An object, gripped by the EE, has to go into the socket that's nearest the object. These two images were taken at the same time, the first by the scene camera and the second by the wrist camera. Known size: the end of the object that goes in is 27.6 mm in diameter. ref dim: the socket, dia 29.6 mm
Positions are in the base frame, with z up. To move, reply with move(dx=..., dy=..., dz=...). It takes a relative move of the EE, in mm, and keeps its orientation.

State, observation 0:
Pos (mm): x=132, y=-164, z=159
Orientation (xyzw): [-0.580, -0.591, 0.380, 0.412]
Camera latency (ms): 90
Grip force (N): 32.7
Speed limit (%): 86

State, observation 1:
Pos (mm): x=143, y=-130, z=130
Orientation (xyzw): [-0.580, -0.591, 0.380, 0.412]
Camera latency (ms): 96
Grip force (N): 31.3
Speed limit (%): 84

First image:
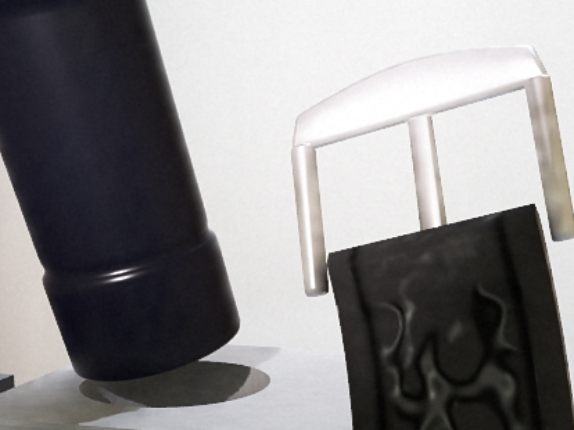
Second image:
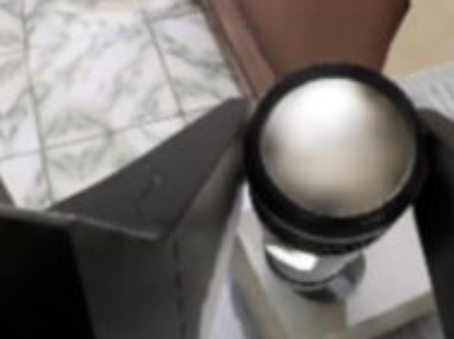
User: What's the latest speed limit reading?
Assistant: 84%
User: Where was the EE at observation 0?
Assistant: x=132, y=-164, z=159
